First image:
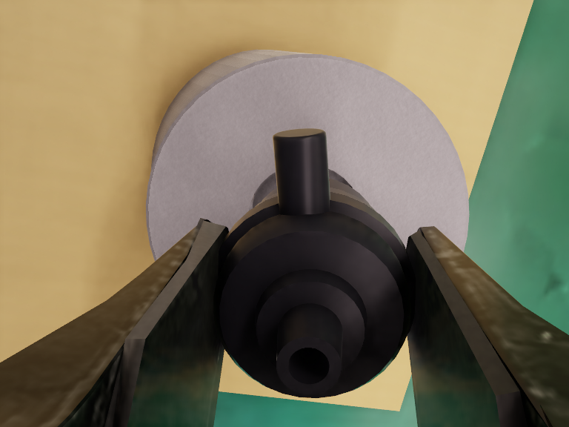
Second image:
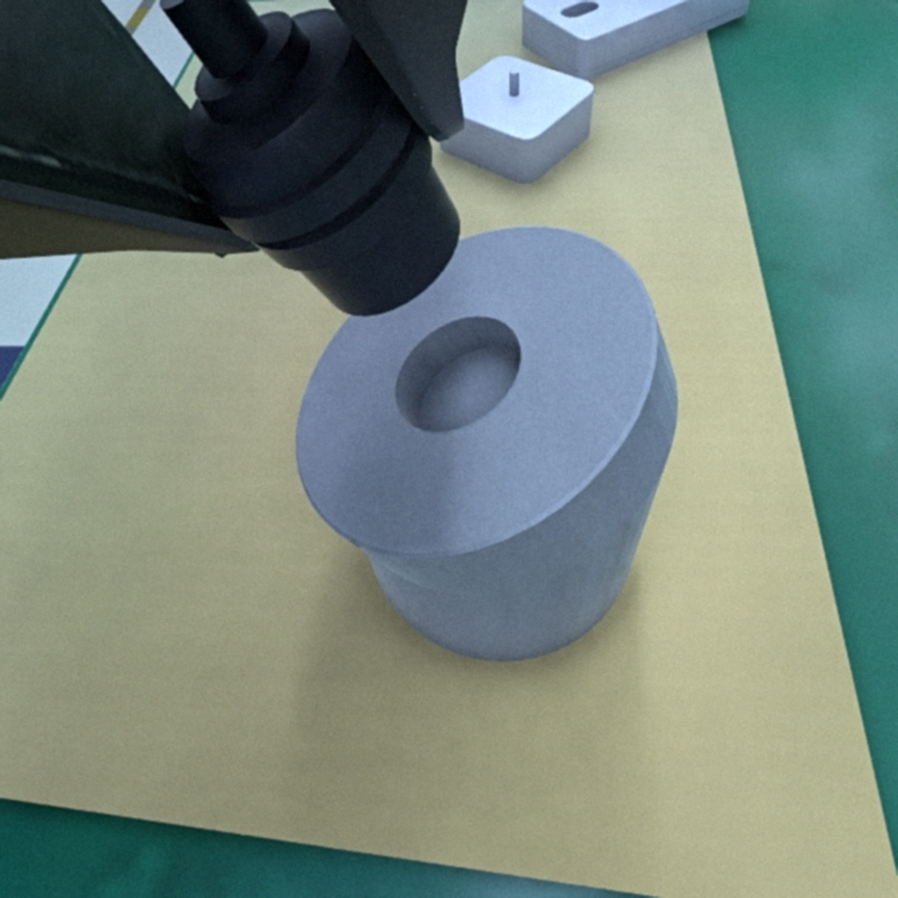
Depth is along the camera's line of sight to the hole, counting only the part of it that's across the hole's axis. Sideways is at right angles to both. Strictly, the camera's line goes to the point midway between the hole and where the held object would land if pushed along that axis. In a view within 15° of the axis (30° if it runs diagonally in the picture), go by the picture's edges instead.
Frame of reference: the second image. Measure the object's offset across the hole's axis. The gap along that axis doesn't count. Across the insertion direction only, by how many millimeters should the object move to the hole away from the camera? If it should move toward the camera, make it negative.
-2.7 mm
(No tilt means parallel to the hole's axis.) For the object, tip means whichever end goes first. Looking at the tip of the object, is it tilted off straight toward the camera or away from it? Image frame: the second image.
Away
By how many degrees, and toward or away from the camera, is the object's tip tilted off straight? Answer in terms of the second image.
3 degrees, away from the camera.
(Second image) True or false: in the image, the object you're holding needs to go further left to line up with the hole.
True
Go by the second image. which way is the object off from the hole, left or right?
right
